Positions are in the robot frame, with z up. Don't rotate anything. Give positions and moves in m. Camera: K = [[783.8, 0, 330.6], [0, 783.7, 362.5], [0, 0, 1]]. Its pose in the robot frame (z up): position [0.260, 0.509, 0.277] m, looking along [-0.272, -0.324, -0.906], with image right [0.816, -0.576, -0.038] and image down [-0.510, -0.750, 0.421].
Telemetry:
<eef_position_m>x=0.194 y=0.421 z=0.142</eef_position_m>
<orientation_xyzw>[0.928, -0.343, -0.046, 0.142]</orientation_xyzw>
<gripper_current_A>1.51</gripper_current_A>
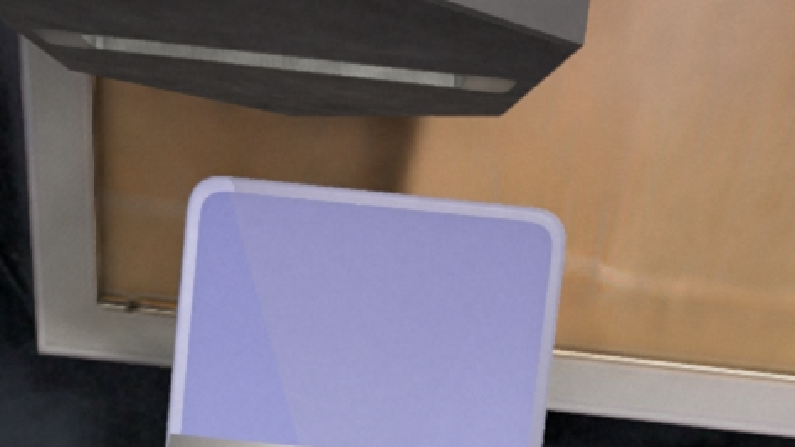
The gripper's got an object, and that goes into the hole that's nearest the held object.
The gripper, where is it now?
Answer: x=0.194 y=0.421 z=0.142
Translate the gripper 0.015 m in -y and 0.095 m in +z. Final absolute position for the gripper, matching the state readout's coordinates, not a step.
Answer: x=0.194 y=0.406 z=0.237
